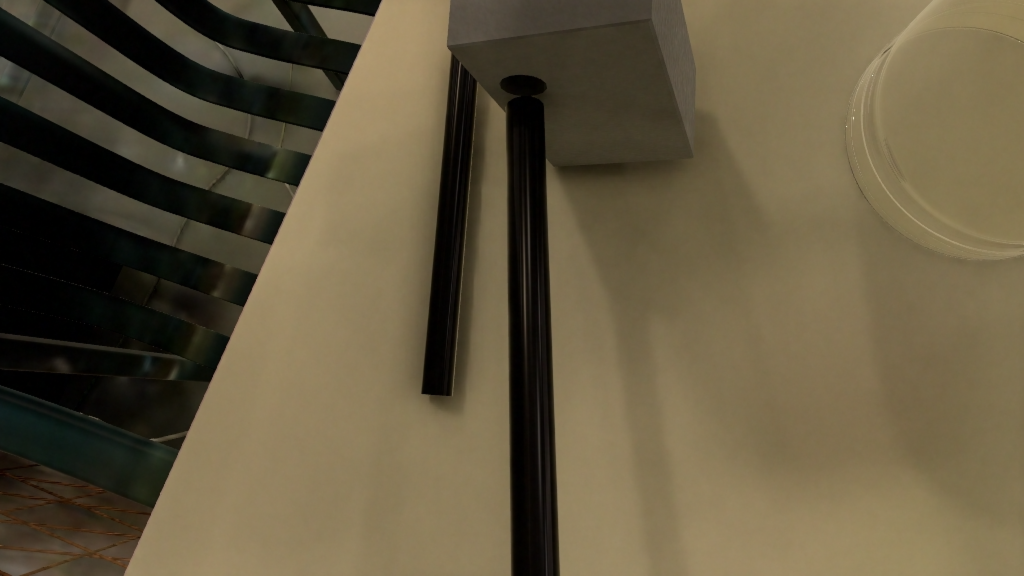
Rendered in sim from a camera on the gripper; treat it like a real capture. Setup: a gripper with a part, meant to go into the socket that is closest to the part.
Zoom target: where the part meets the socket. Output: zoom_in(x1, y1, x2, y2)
zoom_in(430, 20, 630, 220)
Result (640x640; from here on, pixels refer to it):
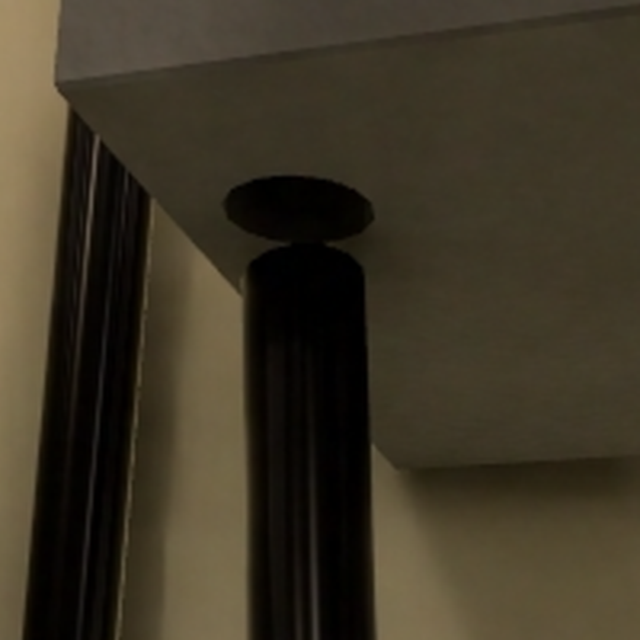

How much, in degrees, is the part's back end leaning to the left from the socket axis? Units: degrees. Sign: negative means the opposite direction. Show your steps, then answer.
Leading end at (303, 280)
30 mm back along its center line: (310, 567)
If it were straight, that would be at (283, 592)
The difference has a component of 24.6 px to the right
At about 11.15 px/mm, that's 24.6 / 11.15 = 2.2 mm
Its back end leans asin(2.2 / 30) = 4° that way, so its leading end points to the left
So: -4

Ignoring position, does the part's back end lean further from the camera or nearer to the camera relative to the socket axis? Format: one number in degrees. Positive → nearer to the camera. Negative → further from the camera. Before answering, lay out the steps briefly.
If it were straight, the part would be seen about 66° from end-on
It's seen about 55° from end-on
Its back end leans 66 - 55 = 11° nearer to the camera, so its leading end points further from the camera
So: 11

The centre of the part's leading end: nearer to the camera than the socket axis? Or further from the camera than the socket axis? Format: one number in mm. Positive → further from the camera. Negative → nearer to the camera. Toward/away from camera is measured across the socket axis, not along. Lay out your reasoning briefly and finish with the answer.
Leading end at (303, 280), socket at (298, 210)
Gap along the axis ≈ 3.8 mm
Pushed straight in, it lands at (306, 242)
Its miss has a component of 30.7 px further from the camera
Scale that way ≈ 4.77 px/mm
Offset = 30.7 / 4.77 = 6.4 mm
So: 6.4

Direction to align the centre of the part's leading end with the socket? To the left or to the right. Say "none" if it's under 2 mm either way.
none

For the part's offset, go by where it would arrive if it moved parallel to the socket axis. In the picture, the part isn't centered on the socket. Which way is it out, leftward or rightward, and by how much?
Rightward, 0.9 mm
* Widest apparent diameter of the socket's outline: 151 px
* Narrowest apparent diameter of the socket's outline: 68 px
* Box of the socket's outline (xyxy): [223, 174, 373, 244]
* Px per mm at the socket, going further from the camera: 4.9
